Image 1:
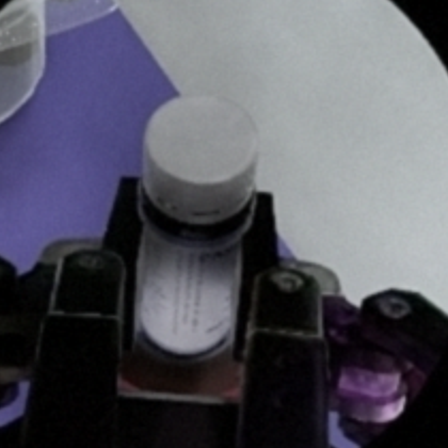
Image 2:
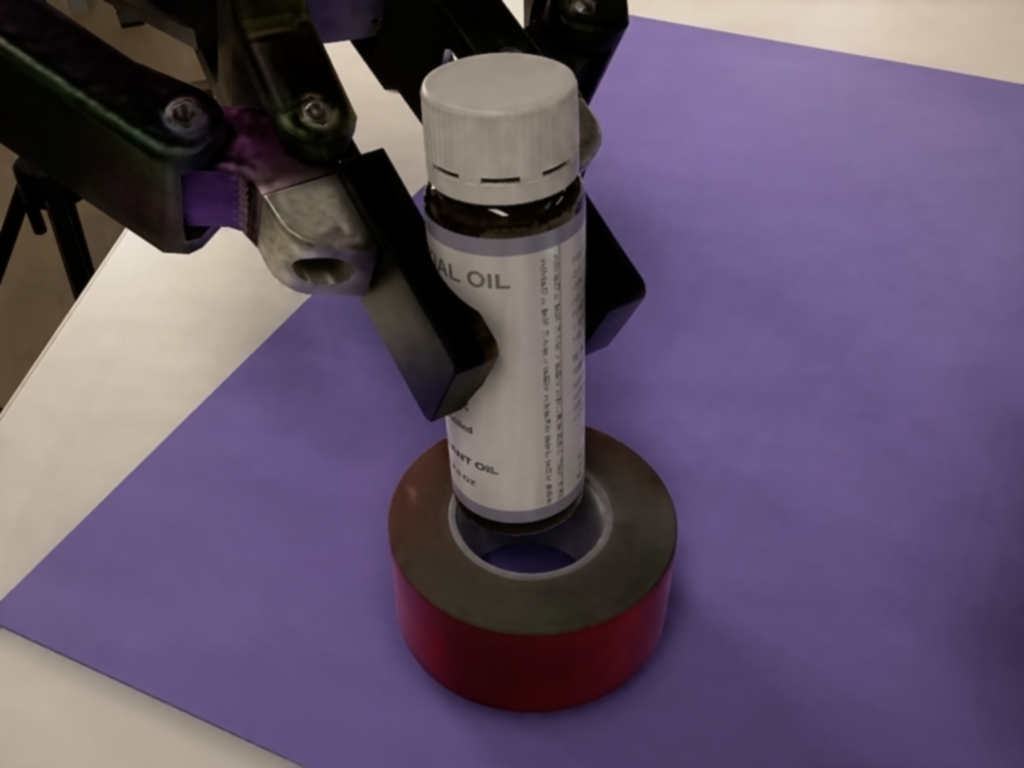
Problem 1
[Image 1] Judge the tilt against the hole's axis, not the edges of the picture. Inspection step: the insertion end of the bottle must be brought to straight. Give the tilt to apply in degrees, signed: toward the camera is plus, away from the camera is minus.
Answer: 4°
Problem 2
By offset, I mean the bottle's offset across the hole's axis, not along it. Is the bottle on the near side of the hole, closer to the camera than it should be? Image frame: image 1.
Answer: Yes
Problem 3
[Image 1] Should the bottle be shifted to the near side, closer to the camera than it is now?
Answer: No
